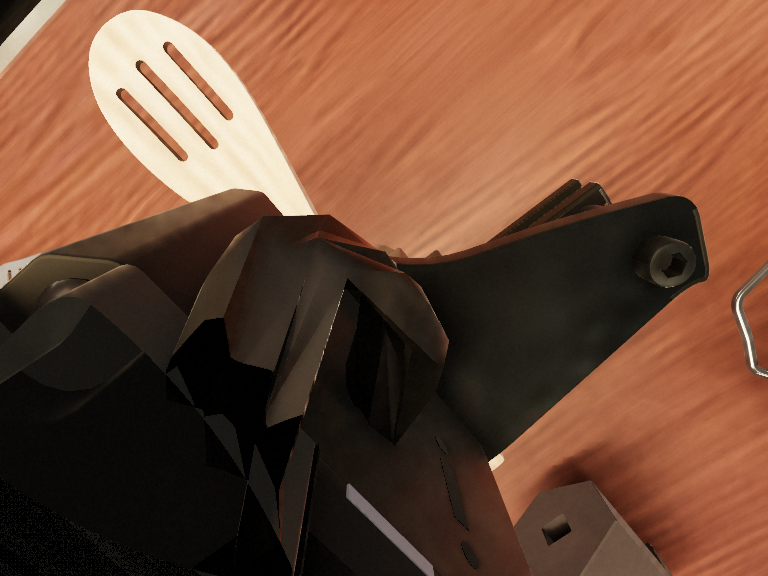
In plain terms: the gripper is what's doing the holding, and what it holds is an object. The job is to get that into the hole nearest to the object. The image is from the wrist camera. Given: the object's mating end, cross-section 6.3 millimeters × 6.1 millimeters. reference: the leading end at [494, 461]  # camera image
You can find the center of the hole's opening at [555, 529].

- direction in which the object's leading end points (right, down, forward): [0.64, 0.74, 0.21]
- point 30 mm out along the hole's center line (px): [488, 450]
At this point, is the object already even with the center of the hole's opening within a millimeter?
no
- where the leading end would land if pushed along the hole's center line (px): [548, 524]
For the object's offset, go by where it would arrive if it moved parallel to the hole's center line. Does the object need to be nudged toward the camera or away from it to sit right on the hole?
Toward it
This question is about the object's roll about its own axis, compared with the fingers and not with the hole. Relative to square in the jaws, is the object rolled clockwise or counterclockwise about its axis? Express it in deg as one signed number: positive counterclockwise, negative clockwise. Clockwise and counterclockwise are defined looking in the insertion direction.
1.1
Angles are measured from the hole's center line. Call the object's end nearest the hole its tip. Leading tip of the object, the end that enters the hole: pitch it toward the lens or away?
Toward the lens
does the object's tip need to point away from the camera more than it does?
no
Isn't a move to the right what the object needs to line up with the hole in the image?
Yes
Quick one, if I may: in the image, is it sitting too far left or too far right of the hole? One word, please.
left
